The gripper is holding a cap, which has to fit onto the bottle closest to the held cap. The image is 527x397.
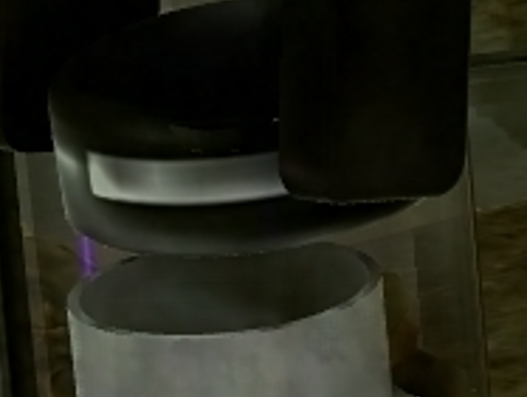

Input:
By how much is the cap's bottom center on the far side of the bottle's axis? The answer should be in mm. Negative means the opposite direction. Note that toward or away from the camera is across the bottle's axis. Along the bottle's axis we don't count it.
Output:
10.3
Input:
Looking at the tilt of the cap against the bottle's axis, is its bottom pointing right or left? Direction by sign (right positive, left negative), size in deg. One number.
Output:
3
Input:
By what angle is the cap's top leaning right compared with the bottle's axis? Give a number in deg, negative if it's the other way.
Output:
-3
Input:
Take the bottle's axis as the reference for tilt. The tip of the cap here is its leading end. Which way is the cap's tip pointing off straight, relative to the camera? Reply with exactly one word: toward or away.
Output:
away
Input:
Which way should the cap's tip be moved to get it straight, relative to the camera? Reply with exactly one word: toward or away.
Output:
toward
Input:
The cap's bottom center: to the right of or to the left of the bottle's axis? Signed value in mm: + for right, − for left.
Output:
4.7
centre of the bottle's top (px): [224, 286]
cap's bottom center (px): [261, 186]
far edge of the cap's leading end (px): [253, 124]
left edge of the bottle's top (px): [65, 302]
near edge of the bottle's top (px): [228, 337]
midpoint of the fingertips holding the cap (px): [219, 171]
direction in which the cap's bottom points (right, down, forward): [0.14, 0.94, 0.32]
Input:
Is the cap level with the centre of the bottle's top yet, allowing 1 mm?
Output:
no
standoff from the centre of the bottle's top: 6.9 mm
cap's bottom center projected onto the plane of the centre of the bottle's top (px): [267, 250]
